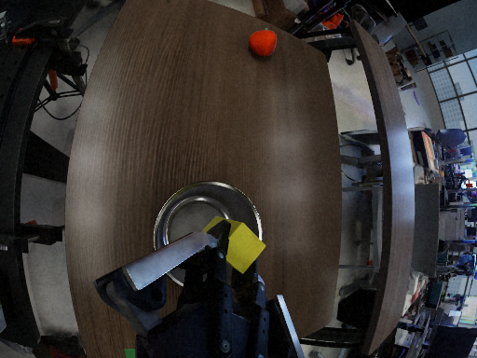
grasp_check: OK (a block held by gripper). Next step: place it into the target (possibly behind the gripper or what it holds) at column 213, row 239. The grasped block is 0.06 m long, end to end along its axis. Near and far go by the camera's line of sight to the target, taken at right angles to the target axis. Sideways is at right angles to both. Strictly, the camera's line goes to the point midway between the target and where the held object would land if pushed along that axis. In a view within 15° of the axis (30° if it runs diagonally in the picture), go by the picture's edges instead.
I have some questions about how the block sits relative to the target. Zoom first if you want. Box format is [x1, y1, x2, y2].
[110, 130, 320, 340]
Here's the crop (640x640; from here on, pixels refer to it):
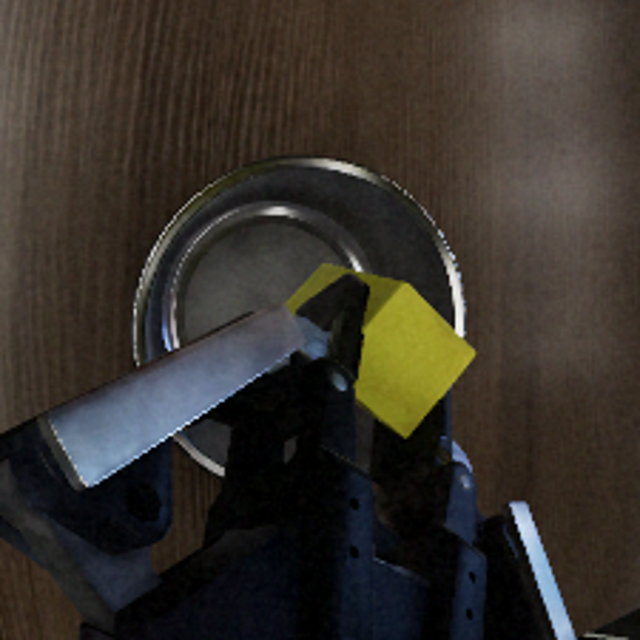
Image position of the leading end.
[324, 322]
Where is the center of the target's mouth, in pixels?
[314, 332]
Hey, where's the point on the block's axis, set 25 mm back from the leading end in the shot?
[354, 336]
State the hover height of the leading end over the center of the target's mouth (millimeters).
1.8 mm
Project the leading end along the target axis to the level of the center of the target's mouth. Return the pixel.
[322, 322]
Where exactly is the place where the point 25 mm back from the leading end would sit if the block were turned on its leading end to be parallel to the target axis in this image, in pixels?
[354, 335]
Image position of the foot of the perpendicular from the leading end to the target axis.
[316, 333]
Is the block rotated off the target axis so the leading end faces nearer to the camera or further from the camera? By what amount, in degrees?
0 degrees
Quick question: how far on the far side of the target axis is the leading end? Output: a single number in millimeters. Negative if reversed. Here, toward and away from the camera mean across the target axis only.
1.0
